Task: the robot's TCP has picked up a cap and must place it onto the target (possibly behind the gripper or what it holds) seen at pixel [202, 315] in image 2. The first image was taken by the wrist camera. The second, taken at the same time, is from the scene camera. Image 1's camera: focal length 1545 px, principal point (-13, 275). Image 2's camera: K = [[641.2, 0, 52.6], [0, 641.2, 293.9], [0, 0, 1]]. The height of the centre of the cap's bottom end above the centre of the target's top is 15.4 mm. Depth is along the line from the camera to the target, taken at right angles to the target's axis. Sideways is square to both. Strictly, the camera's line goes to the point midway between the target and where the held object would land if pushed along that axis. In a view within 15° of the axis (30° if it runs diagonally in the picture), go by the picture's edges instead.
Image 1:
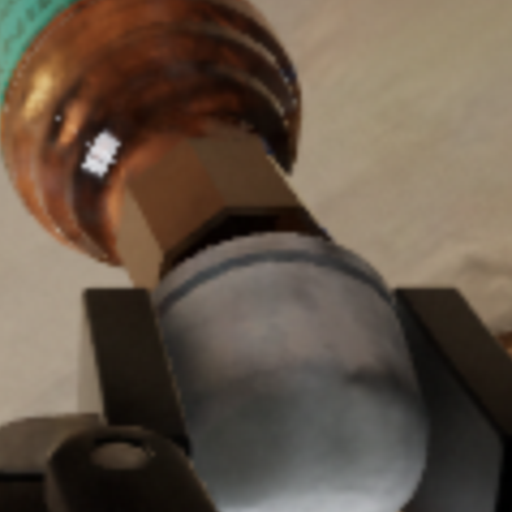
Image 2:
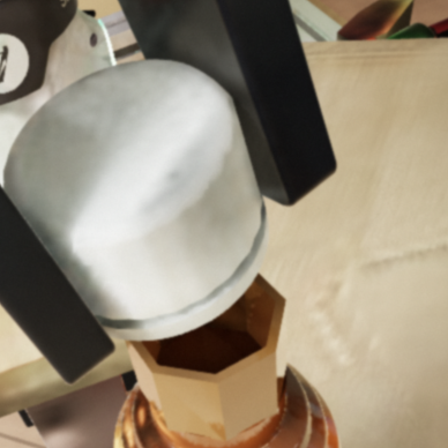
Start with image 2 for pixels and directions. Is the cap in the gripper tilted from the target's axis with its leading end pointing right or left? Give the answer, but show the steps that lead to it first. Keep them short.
Leading end at (154, 244)
20 mm back along its center line: (107, 141)
If it were straight, that would be at (127, 120)
The difference has a component of 23.2 px left
At about 9.03 px/mm, that's 23.2 / 9.03 = 2.6 mm
Its rear end leans asin(2.6 / 20) = 7° that way, so its leading end points right
Answer: right
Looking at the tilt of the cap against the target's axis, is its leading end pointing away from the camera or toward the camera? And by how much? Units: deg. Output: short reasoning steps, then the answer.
If it were straight, the cap would be seen about 46° from end-on
It's seen about 39° from end-on
Its rear end leans 46 - 39 = 7° toward the camera, so its leading end points away from the camera
Answer: away, 7 degrees
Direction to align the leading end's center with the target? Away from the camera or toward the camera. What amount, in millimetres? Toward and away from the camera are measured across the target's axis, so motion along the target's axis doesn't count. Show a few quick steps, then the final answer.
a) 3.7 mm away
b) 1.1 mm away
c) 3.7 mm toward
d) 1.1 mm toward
Image 2: leading end at (154, 244), target at (202, 315)
Image 1: leading end at (263, 341), target at (246, 286)
Let g be the gap along the axis, d the offset away from image 2's camera, and s the offset to the right in image 2
s ≈ -4.6 mm
In image 2 it looks 10.4 mm out along the axis: 0.63 g + 0.78 d + 0.03 s = 10.4
In image 1 it looks 6.2 mm out along the axis: 0.63 g - 0.4 d + 0.66 s = 6.2
Solving: g = 15.4 mm, d = 1.1 mm
Answer: d
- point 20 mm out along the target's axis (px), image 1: (305, 386)
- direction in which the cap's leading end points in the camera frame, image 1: [-0.01, -0.59, 0.81]
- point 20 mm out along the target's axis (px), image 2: (186, 218)
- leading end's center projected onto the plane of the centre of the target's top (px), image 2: (170, 315)
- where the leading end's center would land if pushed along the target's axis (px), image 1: (220, 267)
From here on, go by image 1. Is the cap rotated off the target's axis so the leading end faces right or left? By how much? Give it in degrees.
right, 10 degrees
